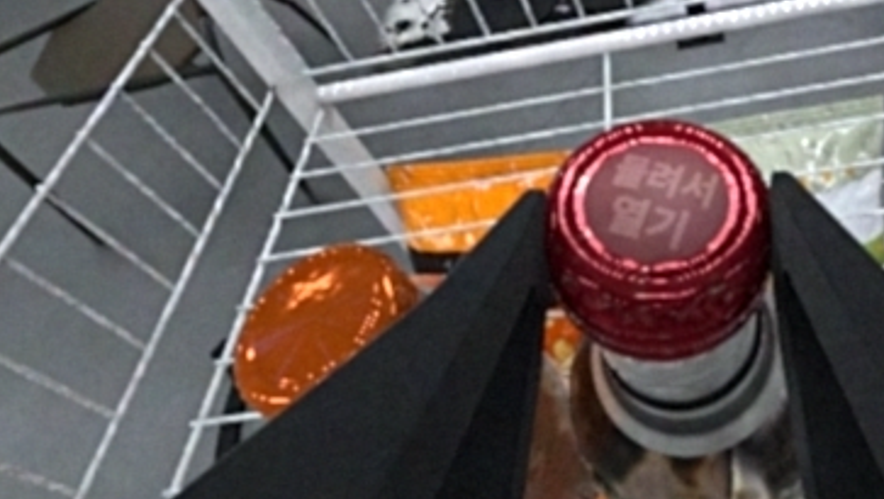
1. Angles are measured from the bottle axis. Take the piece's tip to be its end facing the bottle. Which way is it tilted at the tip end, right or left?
left

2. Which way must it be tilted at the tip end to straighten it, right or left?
right

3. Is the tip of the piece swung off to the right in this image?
No.

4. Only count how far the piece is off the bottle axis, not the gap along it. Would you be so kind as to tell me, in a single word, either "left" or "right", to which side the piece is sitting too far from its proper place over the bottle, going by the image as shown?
right

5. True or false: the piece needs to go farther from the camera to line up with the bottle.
True
